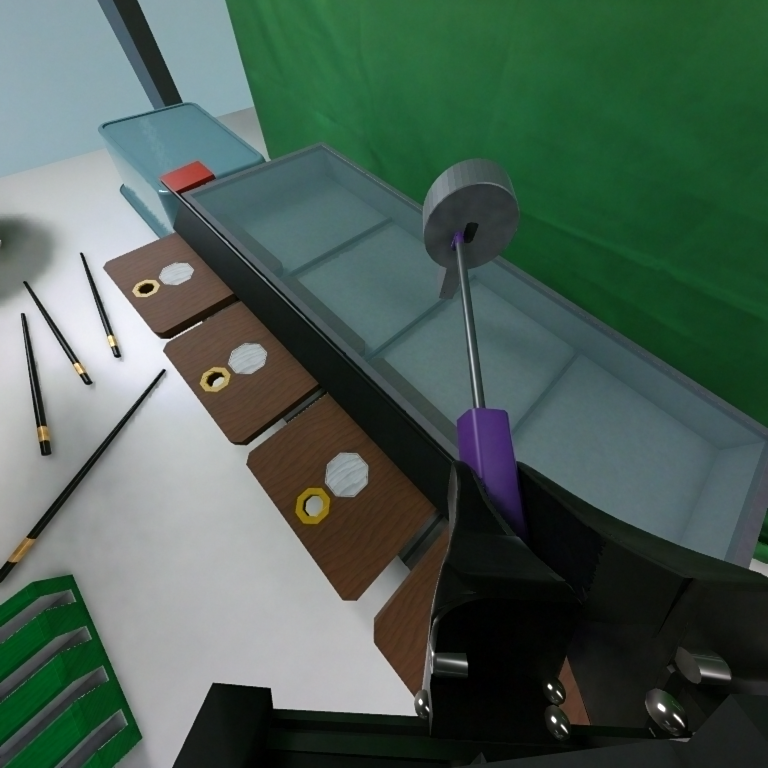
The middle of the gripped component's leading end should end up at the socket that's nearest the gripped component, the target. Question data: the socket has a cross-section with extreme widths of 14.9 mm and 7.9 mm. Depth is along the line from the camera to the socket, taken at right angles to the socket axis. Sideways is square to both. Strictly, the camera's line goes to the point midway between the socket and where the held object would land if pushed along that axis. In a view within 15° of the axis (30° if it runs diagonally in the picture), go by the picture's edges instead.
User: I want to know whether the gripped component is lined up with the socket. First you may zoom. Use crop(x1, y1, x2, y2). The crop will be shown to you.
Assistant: crop(400, 200, 500, 300)
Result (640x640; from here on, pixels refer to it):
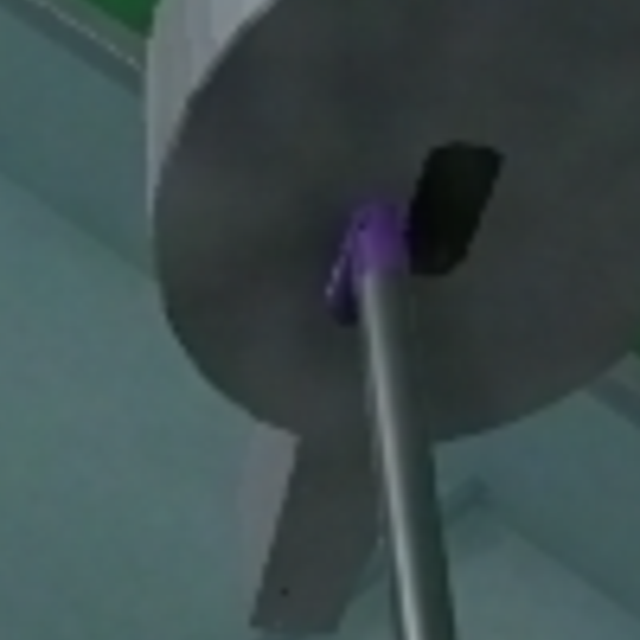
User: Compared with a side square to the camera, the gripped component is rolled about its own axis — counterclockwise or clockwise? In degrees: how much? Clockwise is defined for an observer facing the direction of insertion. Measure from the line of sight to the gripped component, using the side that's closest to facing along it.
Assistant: Clockwise, 26°
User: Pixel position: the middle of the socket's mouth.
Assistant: (445, 212)
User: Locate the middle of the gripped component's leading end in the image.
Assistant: (362, 251)
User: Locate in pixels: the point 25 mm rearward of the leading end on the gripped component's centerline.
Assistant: (381, 417)
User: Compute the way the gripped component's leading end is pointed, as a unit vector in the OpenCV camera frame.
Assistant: [0.04, -0.90, 0.44]
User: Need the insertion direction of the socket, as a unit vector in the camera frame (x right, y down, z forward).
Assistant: [0.04, -0.89, 0.45]
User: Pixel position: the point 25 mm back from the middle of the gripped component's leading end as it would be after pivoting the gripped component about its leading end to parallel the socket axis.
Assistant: (383, 416)
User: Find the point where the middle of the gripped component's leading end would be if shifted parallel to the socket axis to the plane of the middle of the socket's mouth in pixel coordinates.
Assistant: (358, 213)
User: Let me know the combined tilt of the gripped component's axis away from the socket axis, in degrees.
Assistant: 0°
